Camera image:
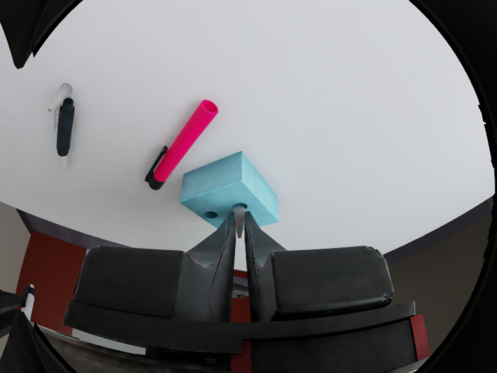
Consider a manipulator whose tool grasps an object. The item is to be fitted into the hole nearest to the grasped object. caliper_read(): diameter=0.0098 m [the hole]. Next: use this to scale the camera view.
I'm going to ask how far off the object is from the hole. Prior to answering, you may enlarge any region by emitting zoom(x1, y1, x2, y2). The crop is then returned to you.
zoom(190, 160, 290, 260)
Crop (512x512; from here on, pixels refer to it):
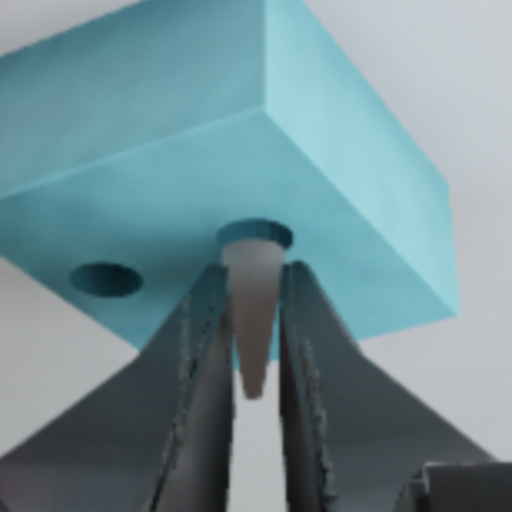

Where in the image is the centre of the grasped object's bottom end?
[253, 252]

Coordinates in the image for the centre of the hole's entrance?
[254, 239]

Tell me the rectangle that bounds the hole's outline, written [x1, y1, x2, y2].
[215, 218, 293, 258]

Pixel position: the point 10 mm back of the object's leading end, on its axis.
[253, 327]

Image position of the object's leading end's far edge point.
[253, 264]

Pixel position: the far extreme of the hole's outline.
[254, 258]

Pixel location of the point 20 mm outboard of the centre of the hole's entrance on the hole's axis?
[254, 385]

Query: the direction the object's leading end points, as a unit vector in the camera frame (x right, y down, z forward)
[-0.02, -0.87, 0.49]

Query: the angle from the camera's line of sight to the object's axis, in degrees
65.8

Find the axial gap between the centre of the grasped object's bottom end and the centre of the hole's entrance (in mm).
1.9

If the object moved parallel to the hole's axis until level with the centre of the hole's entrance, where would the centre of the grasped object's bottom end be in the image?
[253, 239]

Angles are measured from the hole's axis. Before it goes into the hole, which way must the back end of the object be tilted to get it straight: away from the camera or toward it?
The back end must be tilted 5.7° toward the camera.

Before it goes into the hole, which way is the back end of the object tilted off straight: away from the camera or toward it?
The back end is tilted 5.7° away from the camera.

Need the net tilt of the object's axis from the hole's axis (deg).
5.7
